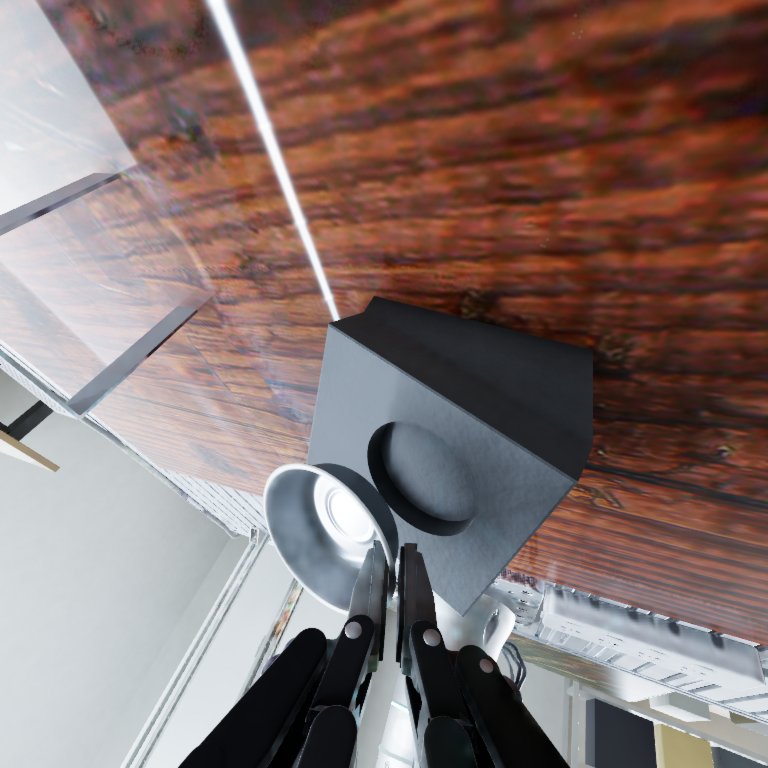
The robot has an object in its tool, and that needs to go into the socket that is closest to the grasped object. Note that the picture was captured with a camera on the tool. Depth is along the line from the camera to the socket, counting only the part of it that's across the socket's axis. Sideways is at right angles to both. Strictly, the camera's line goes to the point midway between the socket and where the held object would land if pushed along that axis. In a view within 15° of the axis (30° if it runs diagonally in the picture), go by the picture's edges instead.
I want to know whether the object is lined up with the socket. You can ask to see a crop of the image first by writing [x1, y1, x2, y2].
[260, 360, 520, 620]
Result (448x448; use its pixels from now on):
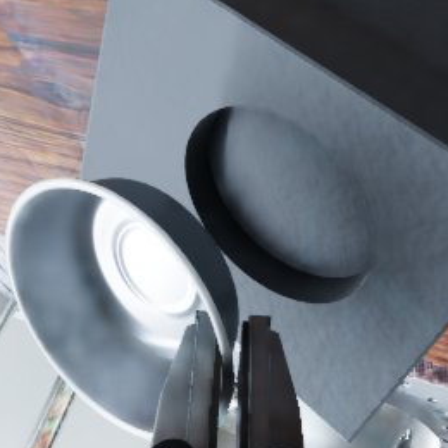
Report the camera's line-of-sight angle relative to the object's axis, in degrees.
53°
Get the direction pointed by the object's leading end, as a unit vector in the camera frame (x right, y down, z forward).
[0.54, -0.28, 0.79]
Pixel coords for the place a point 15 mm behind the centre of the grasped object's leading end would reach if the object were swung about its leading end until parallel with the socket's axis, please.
(118, 300)
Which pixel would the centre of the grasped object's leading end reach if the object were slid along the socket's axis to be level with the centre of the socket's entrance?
(230, 201)
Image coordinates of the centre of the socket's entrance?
(270, 206)
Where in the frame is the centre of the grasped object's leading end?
(156, 266)
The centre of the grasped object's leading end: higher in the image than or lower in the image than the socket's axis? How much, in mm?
higher, 9.8 mm
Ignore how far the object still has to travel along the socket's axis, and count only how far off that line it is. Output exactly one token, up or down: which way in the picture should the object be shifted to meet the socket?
down
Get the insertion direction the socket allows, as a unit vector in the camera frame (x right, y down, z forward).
[0.61, -0.35, 0.72]
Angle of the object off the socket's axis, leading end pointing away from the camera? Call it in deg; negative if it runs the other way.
+7
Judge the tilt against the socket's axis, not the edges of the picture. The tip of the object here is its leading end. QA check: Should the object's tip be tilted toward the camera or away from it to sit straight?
The tip should be tilted 7° toward the camera.
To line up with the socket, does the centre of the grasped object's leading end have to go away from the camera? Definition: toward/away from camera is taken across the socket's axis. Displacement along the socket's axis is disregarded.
no
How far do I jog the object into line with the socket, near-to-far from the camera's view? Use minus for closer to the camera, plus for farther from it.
-12.9 mm
